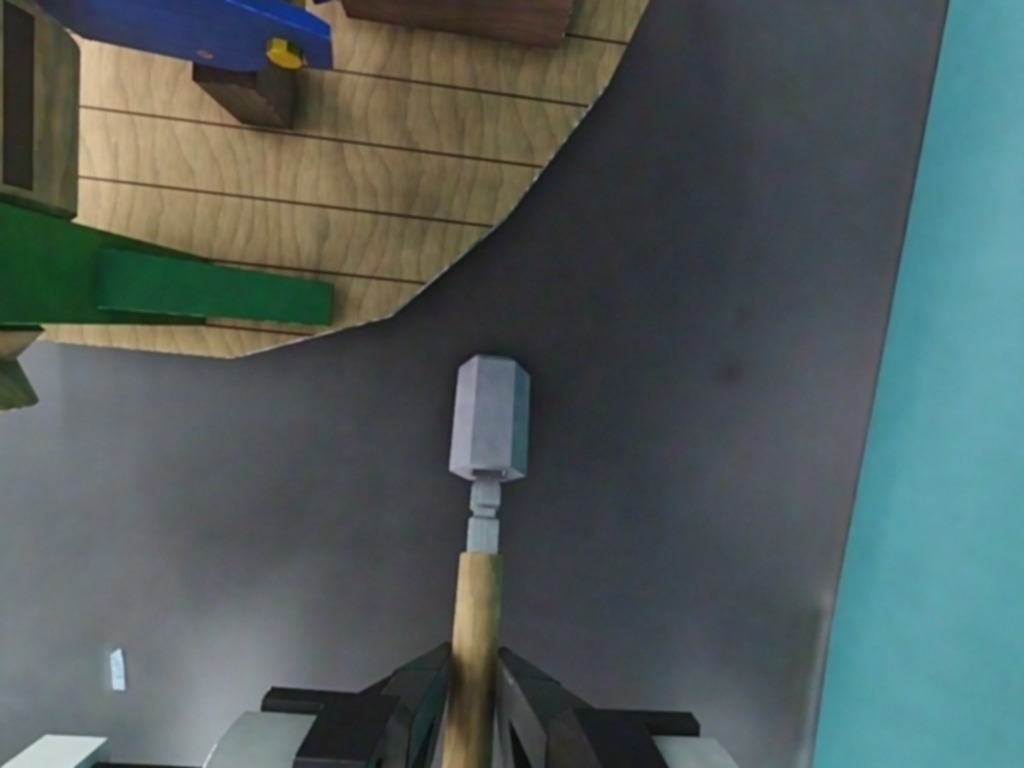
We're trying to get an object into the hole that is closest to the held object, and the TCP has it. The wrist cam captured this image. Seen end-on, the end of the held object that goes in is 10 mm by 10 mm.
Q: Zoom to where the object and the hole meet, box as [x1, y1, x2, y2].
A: [420, 440, 590, 610]
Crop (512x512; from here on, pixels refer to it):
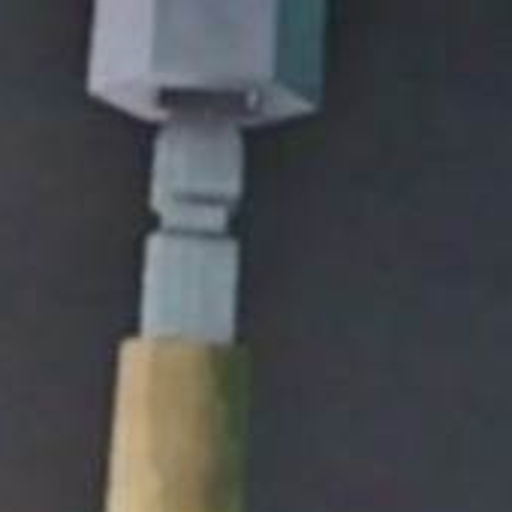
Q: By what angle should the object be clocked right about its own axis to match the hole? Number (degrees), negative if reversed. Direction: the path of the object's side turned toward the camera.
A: 0
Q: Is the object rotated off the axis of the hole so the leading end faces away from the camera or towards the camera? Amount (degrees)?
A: 3° away
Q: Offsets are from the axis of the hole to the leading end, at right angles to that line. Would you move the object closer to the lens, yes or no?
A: Yes
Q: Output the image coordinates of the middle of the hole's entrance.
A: (205, 100)
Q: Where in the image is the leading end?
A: (200, 120)
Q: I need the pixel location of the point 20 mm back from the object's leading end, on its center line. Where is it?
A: (189, 292)
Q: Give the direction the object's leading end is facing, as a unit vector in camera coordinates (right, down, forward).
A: [0.04, -0.90, 0.44]
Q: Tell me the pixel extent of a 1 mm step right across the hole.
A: 8.5
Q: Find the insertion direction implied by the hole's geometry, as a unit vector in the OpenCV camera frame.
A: [0.04, -0.92, 0.40]
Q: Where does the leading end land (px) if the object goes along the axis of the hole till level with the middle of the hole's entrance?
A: (201, 106)
